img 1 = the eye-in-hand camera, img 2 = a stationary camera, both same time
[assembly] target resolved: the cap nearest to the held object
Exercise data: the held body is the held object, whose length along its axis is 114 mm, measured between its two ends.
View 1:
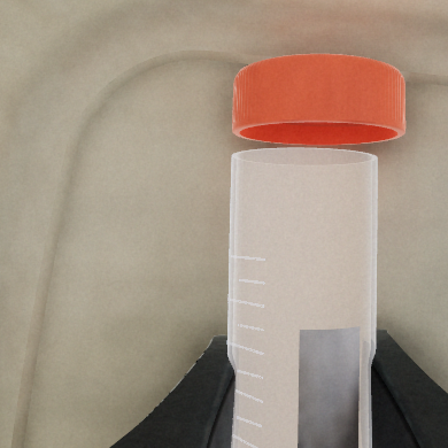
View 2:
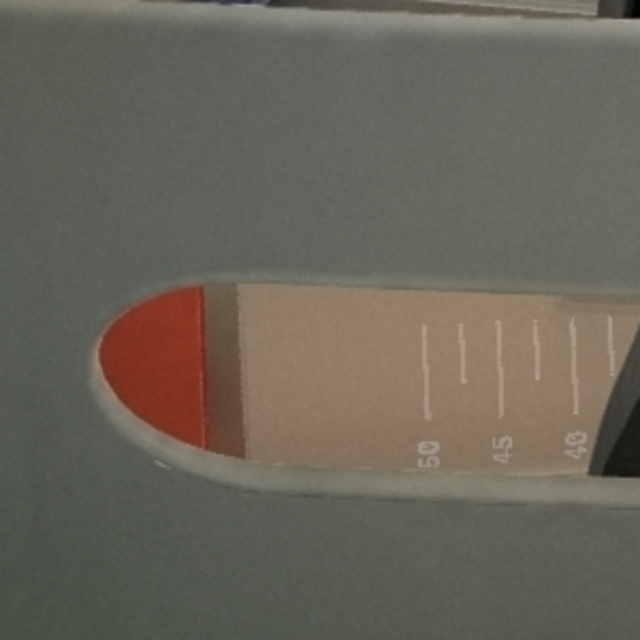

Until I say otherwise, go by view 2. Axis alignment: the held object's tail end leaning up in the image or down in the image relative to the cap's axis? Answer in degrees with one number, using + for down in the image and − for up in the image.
-1
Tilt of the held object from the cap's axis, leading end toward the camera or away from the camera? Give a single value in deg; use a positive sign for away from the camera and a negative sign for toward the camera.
1
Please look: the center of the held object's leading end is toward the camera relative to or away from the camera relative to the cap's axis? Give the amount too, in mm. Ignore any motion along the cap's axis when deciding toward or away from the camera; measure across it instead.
1 mm toward
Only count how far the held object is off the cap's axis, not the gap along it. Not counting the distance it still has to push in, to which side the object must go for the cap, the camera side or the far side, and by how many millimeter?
To the far side, 1 mm.
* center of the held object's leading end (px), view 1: (304, 157)
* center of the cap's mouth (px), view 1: (318, 134)
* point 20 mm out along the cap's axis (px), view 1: (317, 233)
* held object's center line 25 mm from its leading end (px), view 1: (302, 280)
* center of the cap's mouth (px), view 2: (203, 345)
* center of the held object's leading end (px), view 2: (244, 370)
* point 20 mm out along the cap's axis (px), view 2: (378, 338)
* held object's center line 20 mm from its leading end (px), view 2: (420, 361)
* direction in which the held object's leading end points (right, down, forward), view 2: [-0.99, 0.05, -0.10]
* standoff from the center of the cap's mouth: 5 mm
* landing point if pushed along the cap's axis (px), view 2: (203, 372)
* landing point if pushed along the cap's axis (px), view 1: (304, 135)
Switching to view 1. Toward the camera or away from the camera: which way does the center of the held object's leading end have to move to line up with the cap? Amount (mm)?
1 mm toward
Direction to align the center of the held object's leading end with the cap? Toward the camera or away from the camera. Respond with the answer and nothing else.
toward
